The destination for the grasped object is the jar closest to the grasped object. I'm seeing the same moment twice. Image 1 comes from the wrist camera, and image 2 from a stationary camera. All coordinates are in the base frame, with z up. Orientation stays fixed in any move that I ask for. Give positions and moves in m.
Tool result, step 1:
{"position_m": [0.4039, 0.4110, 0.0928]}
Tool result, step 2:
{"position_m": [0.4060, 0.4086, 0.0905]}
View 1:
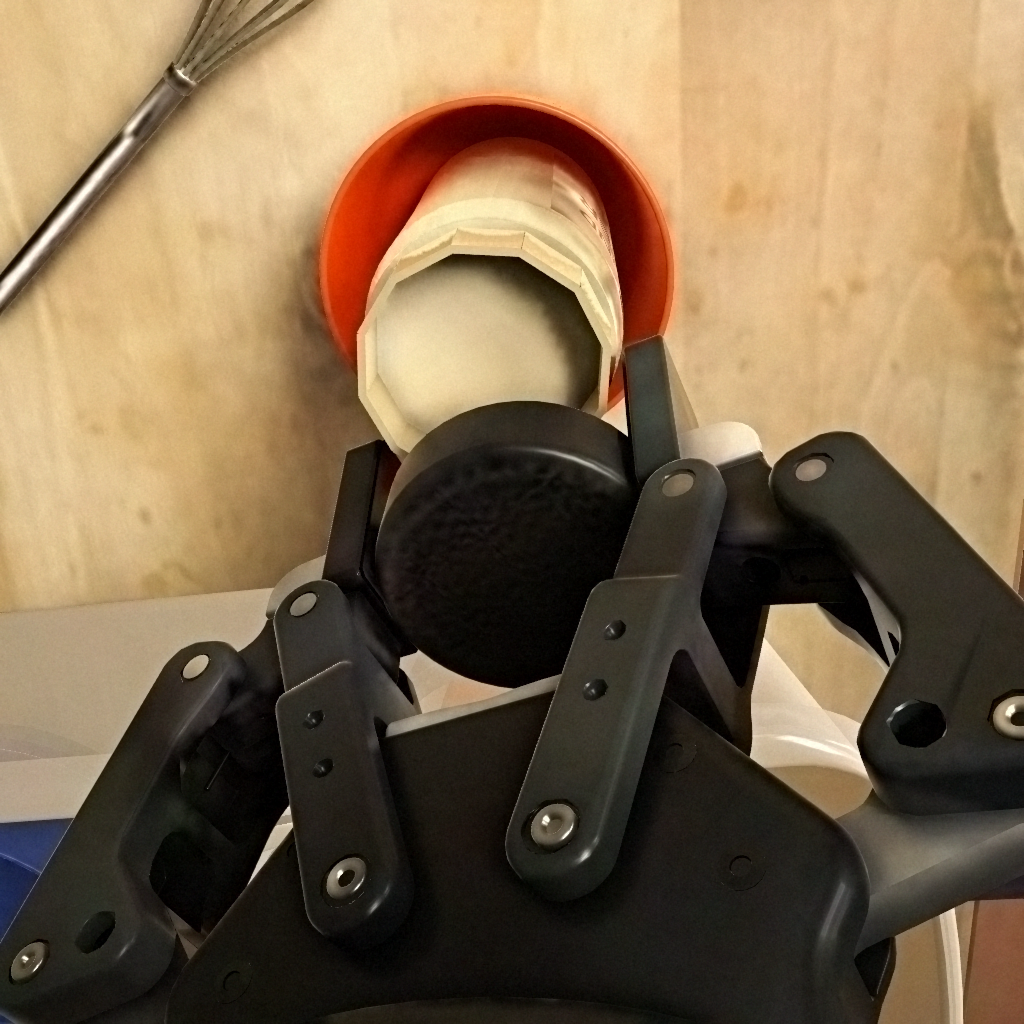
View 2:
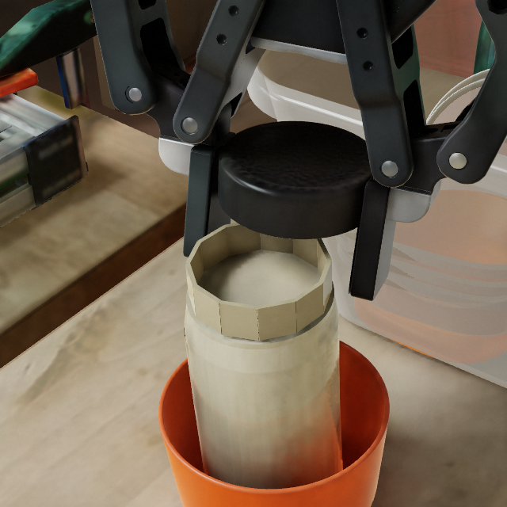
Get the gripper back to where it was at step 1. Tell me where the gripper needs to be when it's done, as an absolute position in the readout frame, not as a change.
[0.4039, 0.4110, 0.0928]
